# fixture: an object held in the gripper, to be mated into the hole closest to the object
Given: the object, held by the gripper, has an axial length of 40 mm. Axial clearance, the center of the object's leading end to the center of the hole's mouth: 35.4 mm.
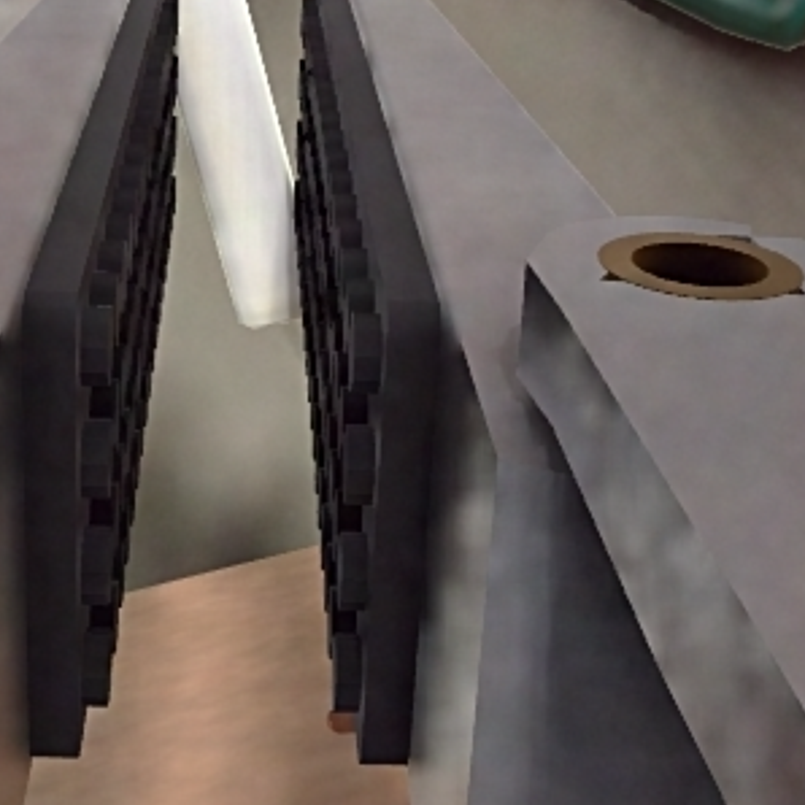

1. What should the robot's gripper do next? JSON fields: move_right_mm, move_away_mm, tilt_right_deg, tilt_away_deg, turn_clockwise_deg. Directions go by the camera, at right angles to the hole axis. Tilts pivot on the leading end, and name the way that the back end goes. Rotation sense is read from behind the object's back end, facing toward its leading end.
{"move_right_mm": 0.2, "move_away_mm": 3.8, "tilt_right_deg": 1, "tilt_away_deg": 10, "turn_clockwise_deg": 0}

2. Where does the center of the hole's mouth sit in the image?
[387, 707]

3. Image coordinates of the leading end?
[282, 314]

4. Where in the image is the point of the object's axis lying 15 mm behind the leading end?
[234, 138]

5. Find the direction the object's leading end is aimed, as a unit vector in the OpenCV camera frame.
[0.26, 0.93, 0.26]

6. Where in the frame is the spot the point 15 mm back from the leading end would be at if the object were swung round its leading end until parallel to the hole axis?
[236, 135]

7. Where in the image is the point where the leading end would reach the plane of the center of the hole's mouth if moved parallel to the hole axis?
[389, 722]
